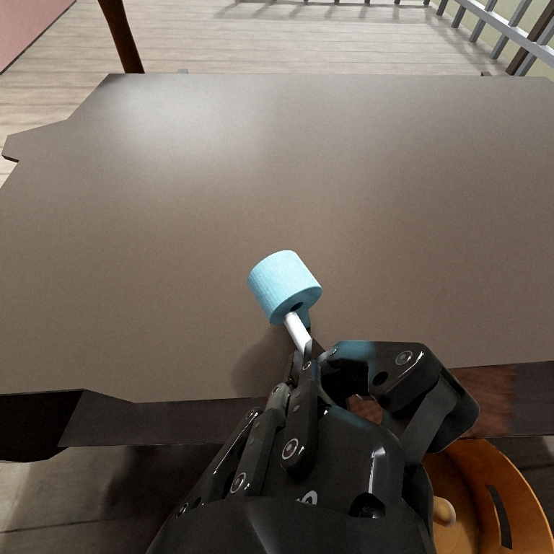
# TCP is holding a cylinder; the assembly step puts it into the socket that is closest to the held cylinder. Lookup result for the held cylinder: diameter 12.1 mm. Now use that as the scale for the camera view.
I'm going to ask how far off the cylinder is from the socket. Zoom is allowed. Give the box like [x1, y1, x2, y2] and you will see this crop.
[230, 250, 330, 350]
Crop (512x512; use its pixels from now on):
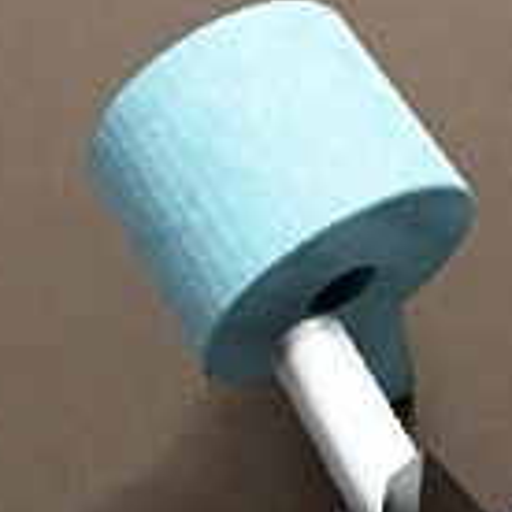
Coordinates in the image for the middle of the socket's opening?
[342, 289]
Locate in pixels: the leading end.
[305, 341]
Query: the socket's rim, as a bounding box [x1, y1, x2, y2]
[308, 264, 376, 314]
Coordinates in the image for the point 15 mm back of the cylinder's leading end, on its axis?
[349, 420]
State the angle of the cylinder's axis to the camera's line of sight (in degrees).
60.5
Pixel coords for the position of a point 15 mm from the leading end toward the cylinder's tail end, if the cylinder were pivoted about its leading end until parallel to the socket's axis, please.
[357, 423]
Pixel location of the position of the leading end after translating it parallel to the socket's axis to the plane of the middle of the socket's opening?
[283, 308]
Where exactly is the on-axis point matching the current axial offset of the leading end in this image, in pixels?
[364, 322]
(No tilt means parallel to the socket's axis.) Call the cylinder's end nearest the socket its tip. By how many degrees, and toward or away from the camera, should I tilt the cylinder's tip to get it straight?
11.5 degrees, toward the camera.
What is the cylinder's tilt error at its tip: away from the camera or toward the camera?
The tip is off by 11.5° away from the camera.
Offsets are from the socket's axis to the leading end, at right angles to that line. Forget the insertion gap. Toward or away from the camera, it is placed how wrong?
Too much toward the camera
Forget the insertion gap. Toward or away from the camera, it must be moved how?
Away from the camera
